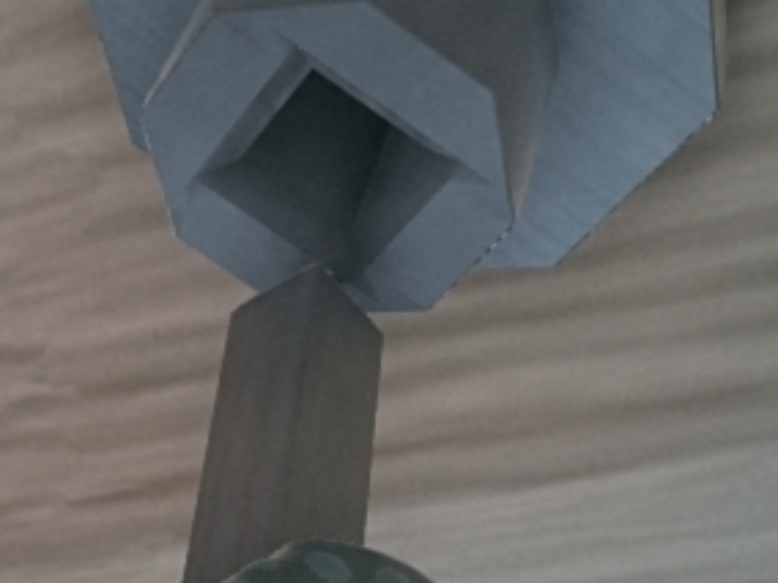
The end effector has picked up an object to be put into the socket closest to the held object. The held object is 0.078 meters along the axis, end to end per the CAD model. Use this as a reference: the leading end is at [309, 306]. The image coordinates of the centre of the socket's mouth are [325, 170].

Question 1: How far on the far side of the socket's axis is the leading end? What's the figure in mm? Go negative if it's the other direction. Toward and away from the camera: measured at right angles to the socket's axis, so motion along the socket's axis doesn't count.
9
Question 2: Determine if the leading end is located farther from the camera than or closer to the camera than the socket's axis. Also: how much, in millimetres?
farther, 9 mm
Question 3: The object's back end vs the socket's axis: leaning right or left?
right
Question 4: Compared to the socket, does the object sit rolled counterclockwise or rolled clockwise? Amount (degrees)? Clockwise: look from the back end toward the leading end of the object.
clockwise, 19°
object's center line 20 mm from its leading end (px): [280, 517]
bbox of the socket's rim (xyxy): [204, 55, 452, 275]
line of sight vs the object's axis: 40°
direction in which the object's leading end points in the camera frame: [0.12, -0.71, 0.69]
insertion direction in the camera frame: [0.26, -0.68, 0.68]
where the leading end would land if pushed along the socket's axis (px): [320, 278]
